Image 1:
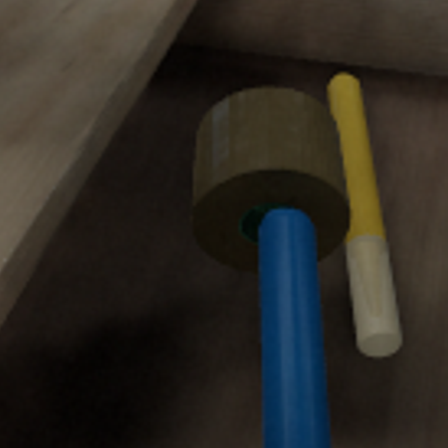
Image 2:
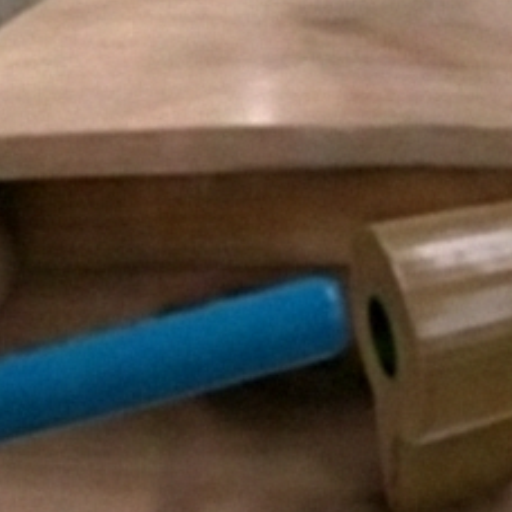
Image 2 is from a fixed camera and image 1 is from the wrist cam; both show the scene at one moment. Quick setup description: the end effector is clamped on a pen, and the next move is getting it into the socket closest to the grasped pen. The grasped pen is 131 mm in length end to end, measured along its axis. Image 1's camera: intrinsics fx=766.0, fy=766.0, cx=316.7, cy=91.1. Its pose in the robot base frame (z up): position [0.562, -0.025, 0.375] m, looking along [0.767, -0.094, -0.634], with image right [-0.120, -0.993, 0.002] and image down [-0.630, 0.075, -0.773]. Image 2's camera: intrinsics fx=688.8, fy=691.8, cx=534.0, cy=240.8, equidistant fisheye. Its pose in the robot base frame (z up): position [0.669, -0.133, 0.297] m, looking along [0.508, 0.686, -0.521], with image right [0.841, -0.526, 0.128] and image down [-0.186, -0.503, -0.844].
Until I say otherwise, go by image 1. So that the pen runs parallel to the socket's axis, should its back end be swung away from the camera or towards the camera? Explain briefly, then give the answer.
Leading end at [285, 220]
50 mm back along its center line: [293, 401]
If it were straight, that would be at [296, 392]
The difference has a component of 9.4 px away from the camera
At about 2.33 px/mm, that's 9.4 / 2.33 = 4.0 mm
Its back end leans asin(4.0 / 50) = 5° that way, so its leading end points towards the camera
Final answer: Towards
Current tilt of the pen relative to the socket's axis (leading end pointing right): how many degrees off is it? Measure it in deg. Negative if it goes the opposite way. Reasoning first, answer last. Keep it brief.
Leading end at [285, 220]
50 mm back along its center line: [293, 401]
If it were straight, that would be at [296, 392]
The difference has a component of 3.6 px left
At about 4.49 px/mm, that's 3.6 / 4.49 = 0.8 mm
Its back end leans asin(0.8 / 50) = 1° that way, so its leading end points right
Final answer: 1
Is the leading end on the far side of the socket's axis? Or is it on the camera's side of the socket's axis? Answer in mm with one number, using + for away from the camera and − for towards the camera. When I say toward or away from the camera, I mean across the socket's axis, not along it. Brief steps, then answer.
Image 1: leading end at [285, 220], socket at [272, 224]
Image 2: leading end at [343, 310], socket at [381, 336]
Let g be the gap along the axis, d the offset away from image 1's camera, and s the offset to the right in image 1
s ≈ 3.9 mm
In image 1 it looks -1.1 mm out along the axis: 0.76 g + 0.65 d - 0.01 s = -1.1
In image 2 it looks -6.5 mm across the axis (down is positive): 0.75 d + 0.66 s = -6.5
Solving: g = 9.0 mm, d = -12.1 mm
Final answer: -12.1
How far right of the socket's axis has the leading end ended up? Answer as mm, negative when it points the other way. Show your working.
Leading end at [285, 220], socket at [272, 224]
Gap along the axis ≈ 9.2 mm
Pushed straight in, it lands at [284, 195]
Its miss has a component of 13.7 px right
Scale that way ≈ 3.51 px/mm
Offset = 13.7 / 3.51 = 3.9 mm
Final answer: 3.9
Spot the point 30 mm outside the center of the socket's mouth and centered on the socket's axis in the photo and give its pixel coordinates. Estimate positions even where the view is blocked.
[276, 313]
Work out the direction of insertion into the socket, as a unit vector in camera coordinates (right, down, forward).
[-0.08, -0.63, 0.77]
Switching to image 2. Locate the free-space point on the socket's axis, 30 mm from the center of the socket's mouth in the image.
[241, 367]
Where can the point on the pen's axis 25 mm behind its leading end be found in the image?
[216, 343]
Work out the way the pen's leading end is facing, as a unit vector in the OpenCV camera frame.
[0.88, -0.23, 0.42]
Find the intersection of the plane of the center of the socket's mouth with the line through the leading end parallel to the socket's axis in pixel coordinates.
[387, 300]
